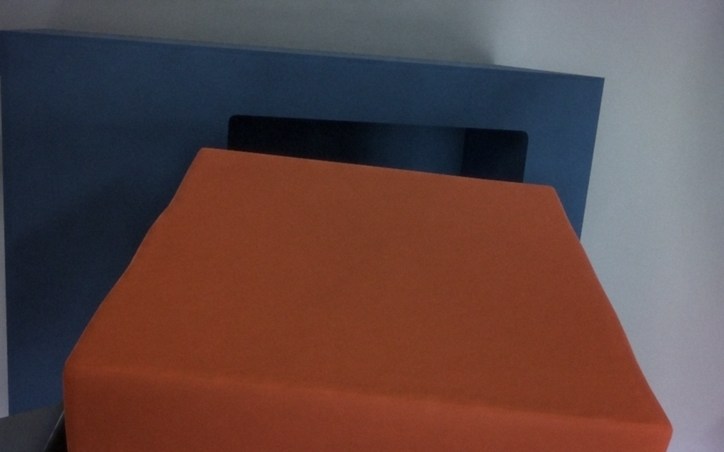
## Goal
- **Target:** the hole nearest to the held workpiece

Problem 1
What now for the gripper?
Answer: Tilt the held workpiece's back end 16° right and 12° up in the image, pivoting on its leading end. Move the held workpiece 6.4 mm right and 2.7 mm up in the image. Then guide it straight in.

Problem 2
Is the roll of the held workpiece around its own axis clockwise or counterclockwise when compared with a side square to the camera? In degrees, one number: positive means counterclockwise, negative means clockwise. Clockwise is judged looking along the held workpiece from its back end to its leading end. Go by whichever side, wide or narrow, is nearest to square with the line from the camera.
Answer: -3

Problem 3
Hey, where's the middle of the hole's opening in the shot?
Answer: x=372, y=280

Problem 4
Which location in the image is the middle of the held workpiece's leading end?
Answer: x=358, y=320

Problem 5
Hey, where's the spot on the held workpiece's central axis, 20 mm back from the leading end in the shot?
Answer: x=354, y=389

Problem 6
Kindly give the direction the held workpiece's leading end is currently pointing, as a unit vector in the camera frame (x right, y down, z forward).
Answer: [0.03, -0.45, 0.89]

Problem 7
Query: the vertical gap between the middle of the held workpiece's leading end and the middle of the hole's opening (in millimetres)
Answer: 14.0

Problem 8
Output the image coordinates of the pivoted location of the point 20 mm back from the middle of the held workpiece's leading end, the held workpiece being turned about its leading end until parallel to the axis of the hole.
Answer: x=389, y=365

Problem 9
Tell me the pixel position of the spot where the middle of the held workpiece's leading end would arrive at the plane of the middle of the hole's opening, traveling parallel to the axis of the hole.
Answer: x=341, y=295
